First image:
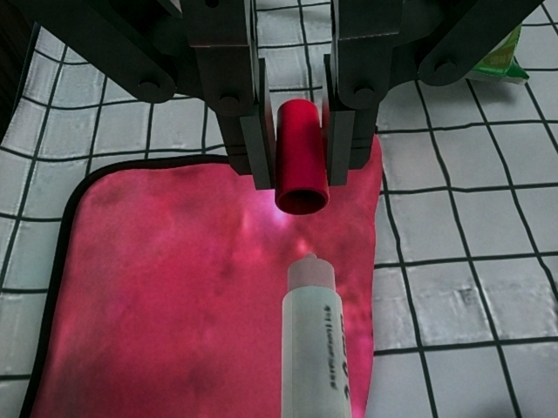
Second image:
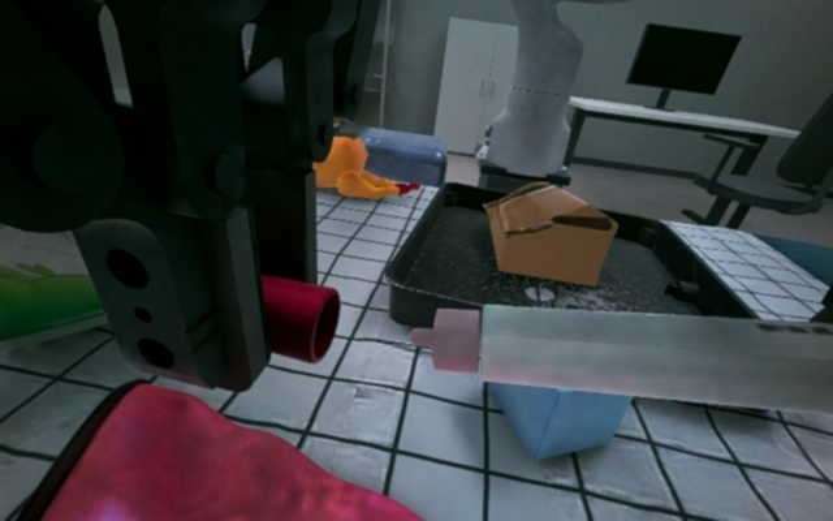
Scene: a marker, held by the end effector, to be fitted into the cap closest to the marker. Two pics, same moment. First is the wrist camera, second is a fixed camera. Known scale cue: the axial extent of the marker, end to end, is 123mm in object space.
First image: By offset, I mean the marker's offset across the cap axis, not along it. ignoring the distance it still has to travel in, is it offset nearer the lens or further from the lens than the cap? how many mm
nearer the lens, 0.9 mm
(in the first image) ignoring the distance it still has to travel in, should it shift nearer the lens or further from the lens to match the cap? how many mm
further from the lens, 0.9 mm
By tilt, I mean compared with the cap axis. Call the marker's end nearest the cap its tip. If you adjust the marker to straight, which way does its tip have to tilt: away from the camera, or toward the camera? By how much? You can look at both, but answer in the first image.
Toward the camera, 12 degrees
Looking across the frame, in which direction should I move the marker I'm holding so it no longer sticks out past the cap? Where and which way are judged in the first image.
To the left.
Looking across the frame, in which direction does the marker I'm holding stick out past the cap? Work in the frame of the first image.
To the right.
